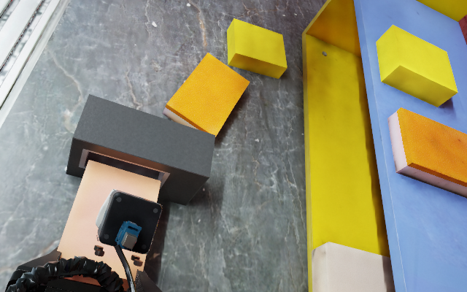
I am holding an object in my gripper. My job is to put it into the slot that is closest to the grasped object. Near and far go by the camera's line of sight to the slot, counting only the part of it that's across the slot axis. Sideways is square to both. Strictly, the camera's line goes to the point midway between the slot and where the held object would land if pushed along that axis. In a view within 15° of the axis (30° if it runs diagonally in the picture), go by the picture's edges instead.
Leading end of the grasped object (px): (122, 177)
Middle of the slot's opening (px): (124, 170)
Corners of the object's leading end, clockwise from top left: (88, 159), (161, 180), (152, 194), (84, 175)
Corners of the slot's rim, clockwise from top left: (87, 151), (165, 173), (156, 187), (83, 167)
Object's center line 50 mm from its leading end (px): (109, 223)
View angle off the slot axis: 62°
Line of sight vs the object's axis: 59°
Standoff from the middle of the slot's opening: 3.4 mm
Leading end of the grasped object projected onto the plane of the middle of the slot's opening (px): (123, 174)

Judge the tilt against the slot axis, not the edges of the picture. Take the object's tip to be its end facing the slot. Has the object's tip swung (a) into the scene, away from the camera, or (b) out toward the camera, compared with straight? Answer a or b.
a

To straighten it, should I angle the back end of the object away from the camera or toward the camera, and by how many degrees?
Away from the camera, 4 degrees

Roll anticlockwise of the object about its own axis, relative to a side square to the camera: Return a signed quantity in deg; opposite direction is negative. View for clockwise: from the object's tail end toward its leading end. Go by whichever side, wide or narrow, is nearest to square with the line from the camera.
-4

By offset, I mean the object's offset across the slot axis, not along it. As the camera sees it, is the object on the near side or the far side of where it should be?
the far side
